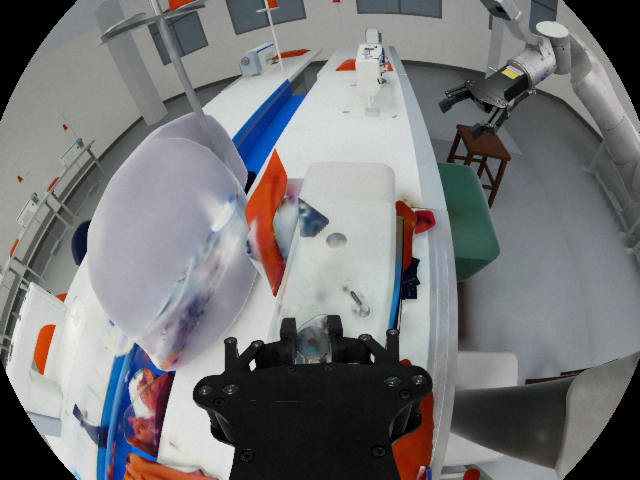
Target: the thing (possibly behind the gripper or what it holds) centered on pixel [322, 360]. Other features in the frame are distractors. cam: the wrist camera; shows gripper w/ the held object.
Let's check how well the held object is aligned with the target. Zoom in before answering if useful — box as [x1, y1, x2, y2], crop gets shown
[270, 270, 370, 370]
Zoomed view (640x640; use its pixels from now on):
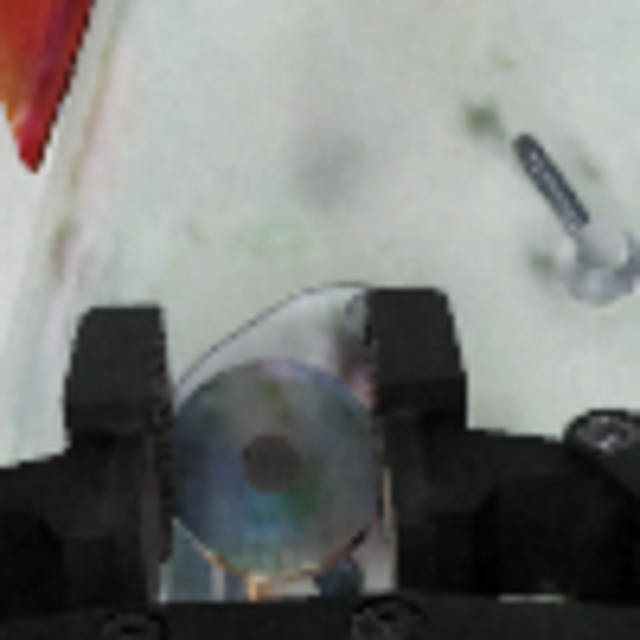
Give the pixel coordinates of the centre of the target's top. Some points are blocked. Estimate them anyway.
[337, 578]
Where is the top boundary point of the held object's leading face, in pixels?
[277, 377]
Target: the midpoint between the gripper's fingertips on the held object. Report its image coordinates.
[267, 383]
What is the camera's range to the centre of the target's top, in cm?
17.7 cm
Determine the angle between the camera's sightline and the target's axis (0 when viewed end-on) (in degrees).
9
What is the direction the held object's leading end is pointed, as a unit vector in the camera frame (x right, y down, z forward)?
[0.02, 0.55, 0.84]
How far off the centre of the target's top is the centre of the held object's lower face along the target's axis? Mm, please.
Hard to tell from nearly end-on: roughly 21 to 40 mm. A look from the side would settle it.
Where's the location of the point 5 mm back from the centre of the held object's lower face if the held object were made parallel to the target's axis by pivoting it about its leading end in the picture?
[268, 472]
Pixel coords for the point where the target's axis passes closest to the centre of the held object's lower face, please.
[303, 556]
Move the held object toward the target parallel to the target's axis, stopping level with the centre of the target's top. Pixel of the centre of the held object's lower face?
[313, 512]
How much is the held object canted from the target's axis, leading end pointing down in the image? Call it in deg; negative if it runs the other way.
-1
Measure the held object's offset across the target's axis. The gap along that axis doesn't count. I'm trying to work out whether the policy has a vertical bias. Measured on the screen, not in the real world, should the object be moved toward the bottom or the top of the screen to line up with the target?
Bottom
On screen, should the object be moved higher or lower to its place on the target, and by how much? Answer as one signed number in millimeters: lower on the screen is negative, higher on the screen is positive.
-8 mm
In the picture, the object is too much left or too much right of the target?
Too much left
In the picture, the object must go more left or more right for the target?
More right
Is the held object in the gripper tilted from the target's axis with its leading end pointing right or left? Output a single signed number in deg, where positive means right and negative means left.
-7
